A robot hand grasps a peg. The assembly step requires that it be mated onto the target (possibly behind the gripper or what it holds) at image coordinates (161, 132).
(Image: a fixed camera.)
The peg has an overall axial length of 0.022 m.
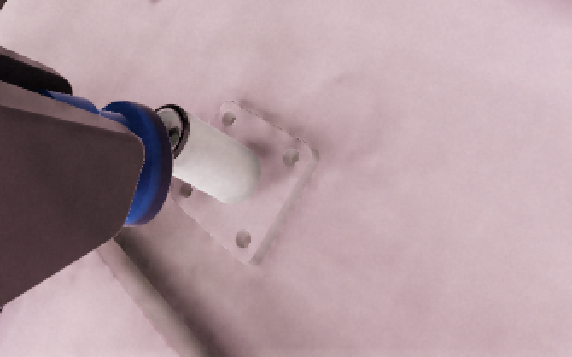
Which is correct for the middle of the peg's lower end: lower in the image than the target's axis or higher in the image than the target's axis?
Lower

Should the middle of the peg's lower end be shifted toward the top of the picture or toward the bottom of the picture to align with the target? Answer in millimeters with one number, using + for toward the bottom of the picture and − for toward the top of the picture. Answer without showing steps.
-5.0

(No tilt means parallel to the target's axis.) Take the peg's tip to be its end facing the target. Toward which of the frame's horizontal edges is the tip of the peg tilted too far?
Toward the top edge

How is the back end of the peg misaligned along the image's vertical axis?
Tilted down

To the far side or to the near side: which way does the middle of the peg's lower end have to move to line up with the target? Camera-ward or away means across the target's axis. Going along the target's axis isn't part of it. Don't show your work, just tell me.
Far side

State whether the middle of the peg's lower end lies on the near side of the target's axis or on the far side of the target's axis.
Near side
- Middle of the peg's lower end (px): (135, 163)
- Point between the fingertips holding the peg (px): (84, 149)
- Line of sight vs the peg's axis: 52°
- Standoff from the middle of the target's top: 5.3 mm
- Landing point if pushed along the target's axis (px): (165, 179)
